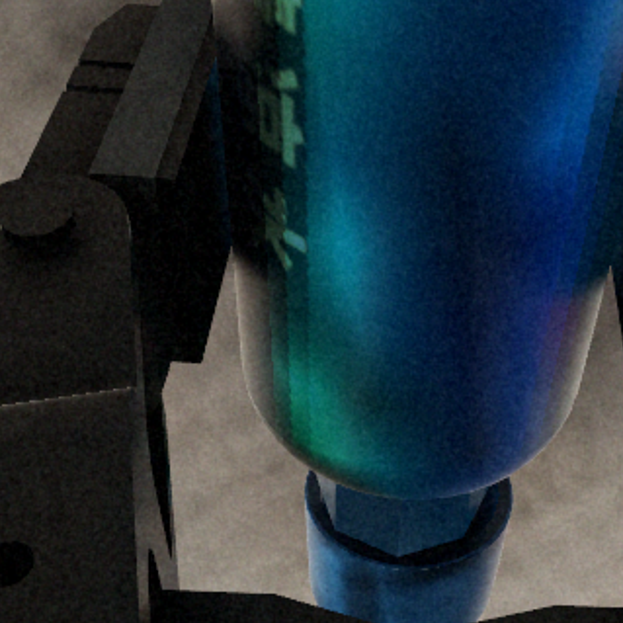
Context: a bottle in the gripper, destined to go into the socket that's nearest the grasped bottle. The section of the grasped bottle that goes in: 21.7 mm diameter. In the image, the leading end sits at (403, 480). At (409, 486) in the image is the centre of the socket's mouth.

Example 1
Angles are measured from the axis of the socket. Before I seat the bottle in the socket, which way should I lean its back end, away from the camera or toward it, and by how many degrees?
Away from the camera, by 11 degrees.
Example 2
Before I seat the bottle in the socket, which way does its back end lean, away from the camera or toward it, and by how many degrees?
Toward the camera, by 11 degrees.
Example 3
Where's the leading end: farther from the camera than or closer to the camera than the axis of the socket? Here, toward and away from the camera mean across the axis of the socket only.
closer
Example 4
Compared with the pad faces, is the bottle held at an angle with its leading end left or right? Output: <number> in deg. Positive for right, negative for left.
0
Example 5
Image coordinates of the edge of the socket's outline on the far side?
(414, 426)
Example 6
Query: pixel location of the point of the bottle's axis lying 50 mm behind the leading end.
(427, 197)
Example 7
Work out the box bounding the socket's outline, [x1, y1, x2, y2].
[320, 426, 497, 556]
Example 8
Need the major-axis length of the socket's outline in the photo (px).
178 px
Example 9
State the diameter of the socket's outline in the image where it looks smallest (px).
129 px
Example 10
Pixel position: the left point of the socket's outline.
(319, 479)
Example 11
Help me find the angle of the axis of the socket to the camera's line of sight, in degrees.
45°
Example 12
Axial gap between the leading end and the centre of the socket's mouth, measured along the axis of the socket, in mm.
3.4 mm
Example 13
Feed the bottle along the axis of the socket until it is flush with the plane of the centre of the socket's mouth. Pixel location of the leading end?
(401, 498)
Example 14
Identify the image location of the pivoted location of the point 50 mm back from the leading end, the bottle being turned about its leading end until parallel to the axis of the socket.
(431, 149)
